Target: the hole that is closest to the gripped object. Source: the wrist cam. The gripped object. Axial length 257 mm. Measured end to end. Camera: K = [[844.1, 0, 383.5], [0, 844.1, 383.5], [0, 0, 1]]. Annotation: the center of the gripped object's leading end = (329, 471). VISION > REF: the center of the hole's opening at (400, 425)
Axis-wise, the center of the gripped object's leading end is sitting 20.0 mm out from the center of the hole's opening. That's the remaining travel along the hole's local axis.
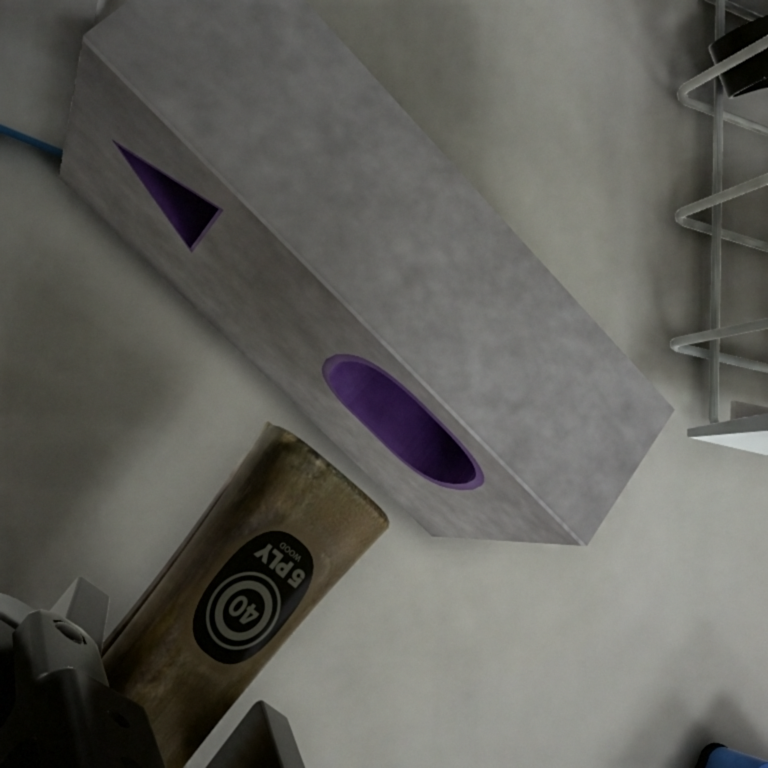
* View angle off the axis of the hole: 69°
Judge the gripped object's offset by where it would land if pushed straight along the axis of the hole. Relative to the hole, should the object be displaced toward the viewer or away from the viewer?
Away from the viewer
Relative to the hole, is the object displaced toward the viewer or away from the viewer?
Toward the viewer
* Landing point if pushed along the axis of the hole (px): (386, 402)
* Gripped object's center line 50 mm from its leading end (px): (163, 671)
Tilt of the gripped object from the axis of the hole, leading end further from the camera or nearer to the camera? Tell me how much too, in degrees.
Nearer, 6°
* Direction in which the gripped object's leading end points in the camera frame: [0.62, -0.74, 0.28]
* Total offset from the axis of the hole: 7.8 mm
